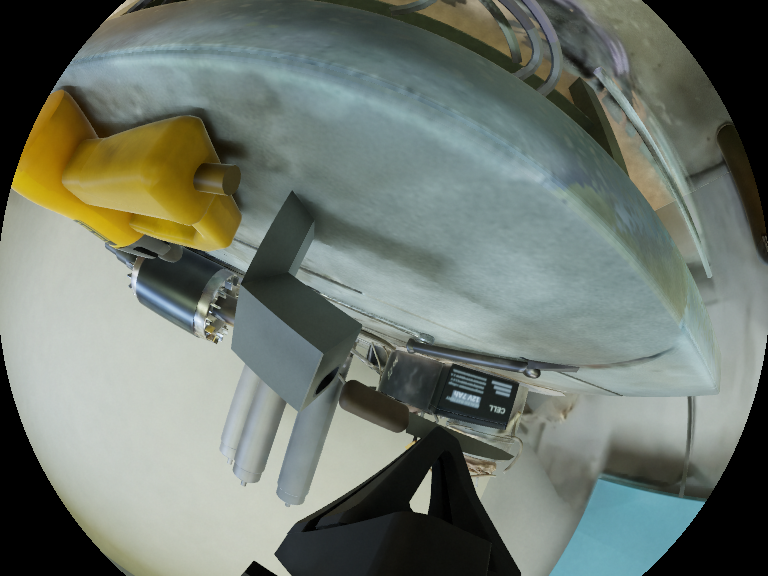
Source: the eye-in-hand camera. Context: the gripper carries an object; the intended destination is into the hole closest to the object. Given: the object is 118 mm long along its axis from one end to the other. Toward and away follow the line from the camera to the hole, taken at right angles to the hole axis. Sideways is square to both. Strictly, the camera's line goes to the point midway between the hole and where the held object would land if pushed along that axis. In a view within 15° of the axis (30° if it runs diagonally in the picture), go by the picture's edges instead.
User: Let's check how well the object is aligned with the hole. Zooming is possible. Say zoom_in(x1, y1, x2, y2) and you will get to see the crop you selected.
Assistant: zoom_in(290, 340, 480, 530)
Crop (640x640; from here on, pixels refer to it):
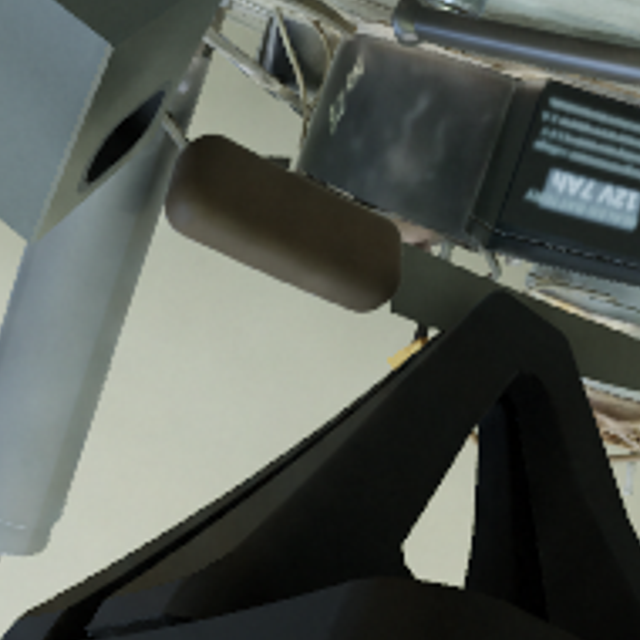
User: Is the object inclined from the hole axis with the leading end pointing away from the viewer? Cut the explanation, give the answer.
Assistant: no
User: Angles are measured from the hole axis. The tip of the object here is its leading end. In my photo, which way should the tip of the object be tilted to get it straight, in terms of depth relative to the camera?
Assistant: Away from the camera
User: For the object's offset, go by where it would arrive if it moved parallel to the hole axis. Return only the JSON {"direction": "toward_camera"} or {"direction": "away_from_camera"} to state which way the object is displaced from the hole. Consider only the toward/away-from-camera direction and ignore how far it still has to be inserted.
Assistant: {"direction": "toward_camera"}
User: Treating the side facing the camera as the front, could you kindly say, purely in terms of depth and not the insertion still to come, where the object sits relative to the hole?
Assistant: In front of it
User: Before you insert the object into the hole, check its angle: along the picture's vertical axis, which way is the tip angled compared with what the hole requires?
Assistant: Down
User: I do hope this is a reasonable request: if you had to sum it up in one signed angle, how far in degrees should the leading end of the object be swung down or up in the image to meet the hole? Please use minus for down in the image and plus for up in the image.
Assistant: +9.1°
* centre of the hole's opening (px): (126, 136)
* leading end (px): (176, 171)
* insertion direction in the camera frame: [-0.82, -0.52, 0.24]
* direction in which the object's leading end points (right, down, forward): [-0.83, -0.53, -0.18]
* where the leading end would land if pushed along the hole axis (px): (123, 131)
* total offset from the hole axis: 3 mm
